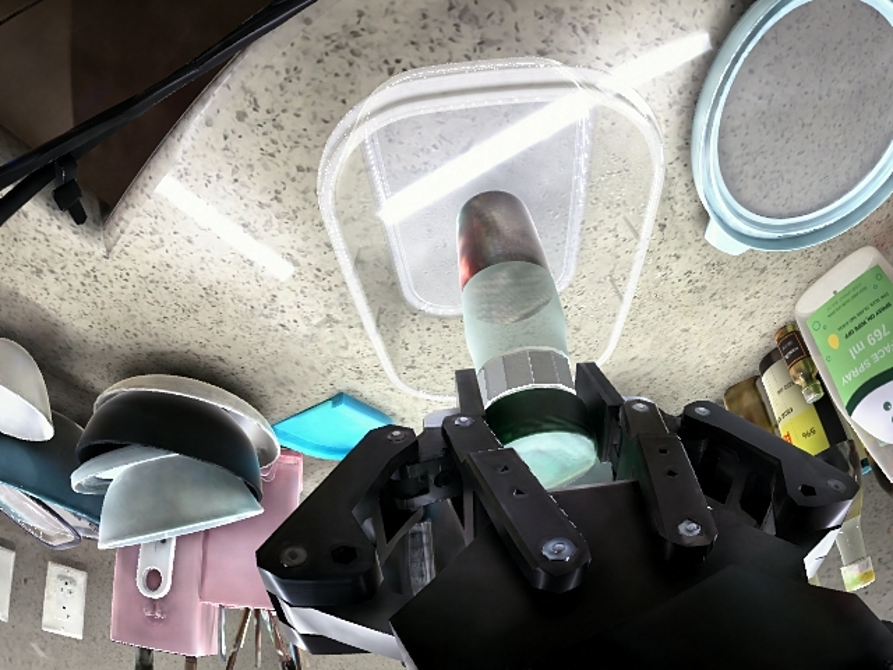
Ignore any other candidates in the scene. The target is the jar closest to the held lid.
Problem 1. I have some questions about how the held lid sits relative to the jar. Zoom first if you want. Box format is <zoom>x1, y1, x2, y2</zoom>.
<zoom>420, 330, 630, 540</zoom>
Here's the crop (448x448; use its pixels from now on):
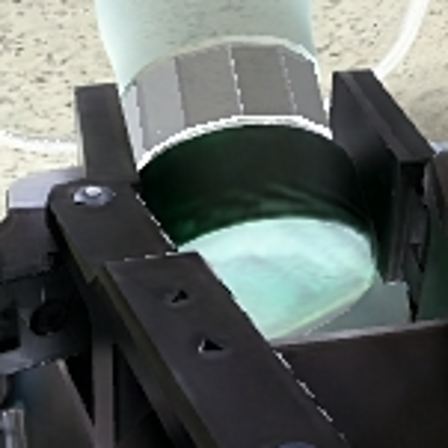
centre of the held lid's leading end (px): (238, 203)
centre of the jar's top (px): (234, 166)
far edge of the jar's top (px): (241, 205)
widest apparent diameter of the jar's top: 204 px
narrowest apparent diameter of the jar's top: 88 px
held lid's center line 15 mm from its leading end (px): (253, 278)
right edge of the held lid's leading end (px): (360, 177)
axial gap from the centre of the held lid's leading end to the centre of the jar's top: 8.5 mm
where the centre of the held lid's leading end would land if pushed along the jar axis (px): (230, 159)
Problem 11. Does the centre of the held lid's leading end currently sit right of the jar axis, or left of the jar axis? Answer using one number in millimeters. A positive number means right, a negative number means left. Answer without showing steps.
-0.5
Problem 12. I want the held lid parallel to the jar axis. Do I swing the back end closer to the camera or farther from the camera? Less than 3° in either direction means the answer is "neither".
farther
